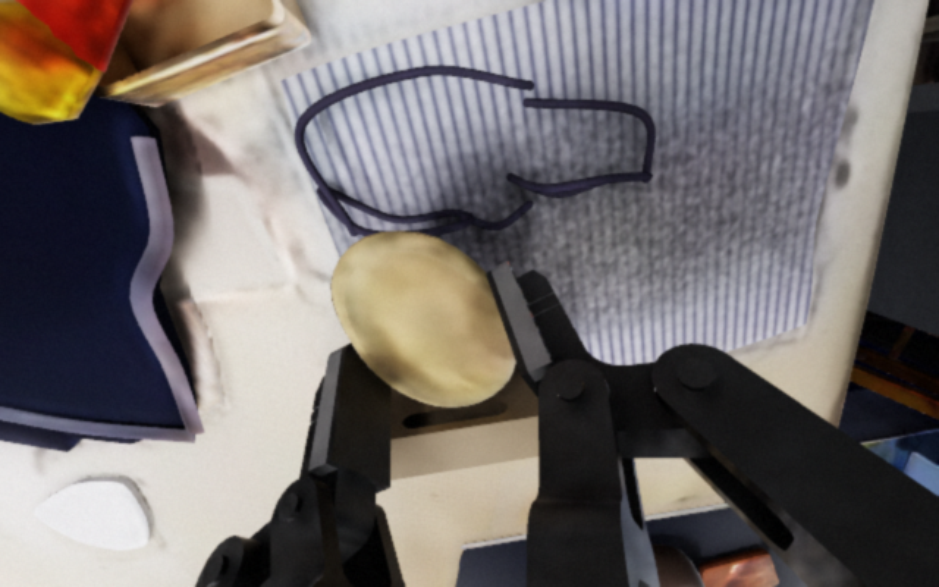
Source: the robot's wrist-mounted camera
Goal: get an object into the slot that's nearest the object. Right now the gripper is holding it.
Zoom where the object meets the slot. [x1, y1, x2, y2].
[250, 130, 670, 550]
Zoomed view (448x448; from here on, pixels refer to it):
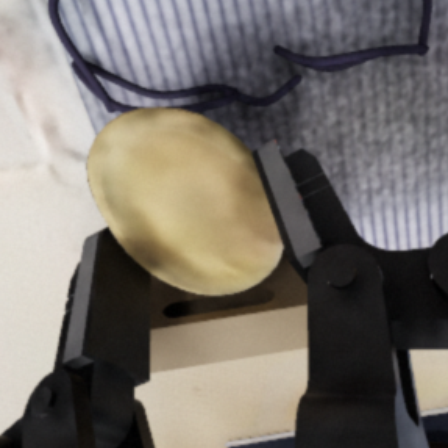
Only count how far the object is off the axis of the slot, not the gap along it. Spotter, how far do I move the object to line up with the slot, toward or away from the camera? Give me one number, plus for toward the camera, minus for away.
+3.3 mm
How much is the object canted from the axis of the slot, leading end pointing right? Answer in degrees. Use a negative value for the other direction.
+17
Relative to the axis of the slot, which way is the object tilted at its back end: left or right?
Left
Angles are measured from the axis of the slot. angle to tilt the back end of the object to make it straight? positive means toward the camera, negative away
-18°
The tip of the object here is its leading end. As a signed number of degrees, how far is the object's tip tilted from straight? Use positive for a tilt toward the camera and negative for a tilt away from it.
-18°
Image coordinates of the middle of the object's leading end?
[244, 286]
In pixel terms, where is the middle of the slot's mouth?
[218, 303]
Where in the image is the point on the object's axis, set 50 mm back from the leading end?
[180, 193]
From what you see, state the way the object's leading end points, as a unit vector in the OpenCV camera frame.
[0.36, 0.68, 0.63]
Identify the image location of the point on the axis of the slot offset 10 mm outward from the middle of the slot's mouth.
[214, 279]
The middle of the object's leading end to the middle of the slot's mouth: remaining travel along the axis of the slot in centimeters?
0.24 cm
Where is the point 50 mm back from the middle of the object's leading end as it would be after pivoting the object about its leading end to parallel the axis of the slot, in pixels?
[225, 152]
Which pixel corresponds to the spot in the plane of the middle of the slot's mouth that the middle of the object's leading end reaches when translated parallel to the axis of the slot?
[245, 291]
